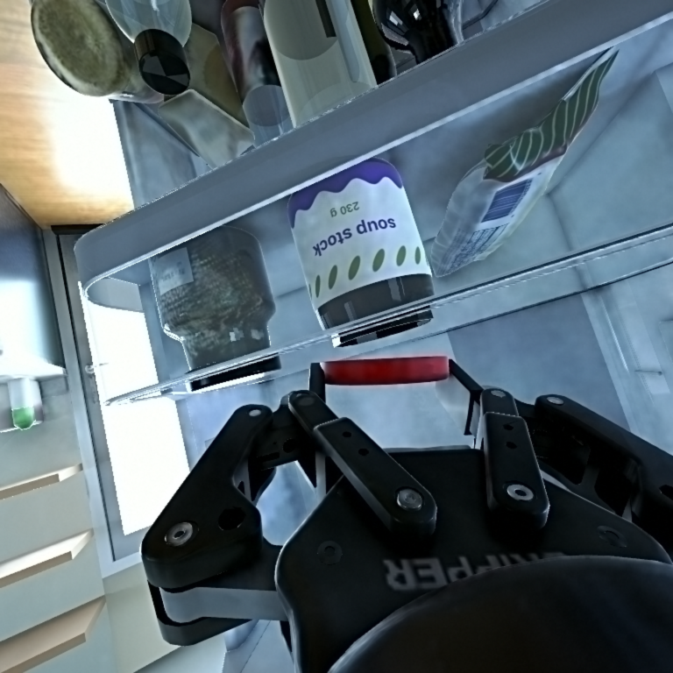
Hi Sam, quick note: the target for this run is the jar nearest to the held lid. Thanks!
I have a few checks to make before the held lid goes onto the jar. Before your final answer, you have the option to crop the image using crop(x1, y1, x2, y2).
crop(230, 210, 490, 470)
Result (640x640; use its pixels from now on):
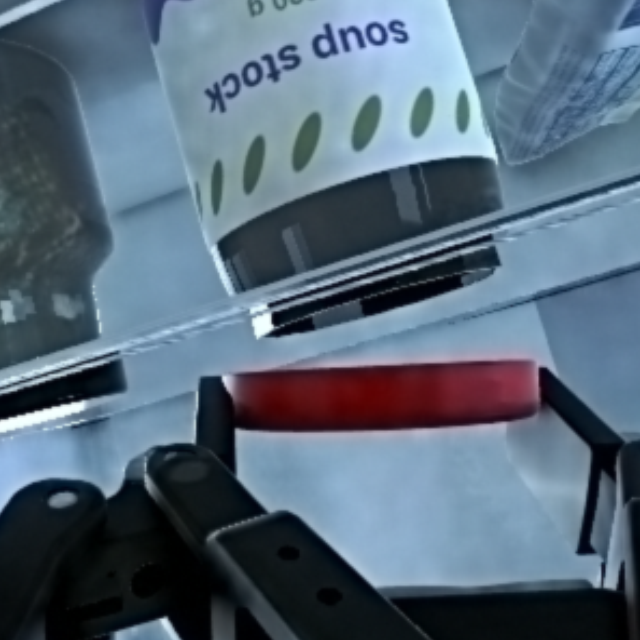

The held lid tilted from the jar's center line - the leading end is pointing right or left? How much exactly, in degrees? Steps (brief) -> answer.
Leading end at (375, 366)
10 mm back along its center line: (378, 415)
If it were straight, that would be at (388, 413)
The difference has a component of 10.2 px left
At about 4.85 px/mm, that's 10.2 / 4.85 = 2.1 mm
Its tail end leans asin(2.1 / 10) = 12° that way, so its leading end points right
Answer: Right, 12°

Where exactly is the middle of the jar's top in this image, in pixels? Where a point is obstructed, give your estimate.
(378, 306)

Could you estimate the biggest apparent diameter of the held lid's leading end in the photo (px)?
316 px

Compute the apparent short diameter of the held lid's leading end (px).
3 px

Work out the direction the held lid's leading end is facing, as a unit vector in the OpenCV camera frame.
[-0.05, -1.00, 0.08]

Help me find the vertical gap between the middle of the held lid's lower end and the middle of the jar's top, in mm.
13.1 mm

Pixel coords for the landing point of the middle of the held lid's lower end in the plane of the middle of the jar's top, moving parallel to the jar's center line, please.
(358, 305)

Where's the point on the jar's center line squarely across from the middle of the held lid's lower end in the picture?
(393, 361)
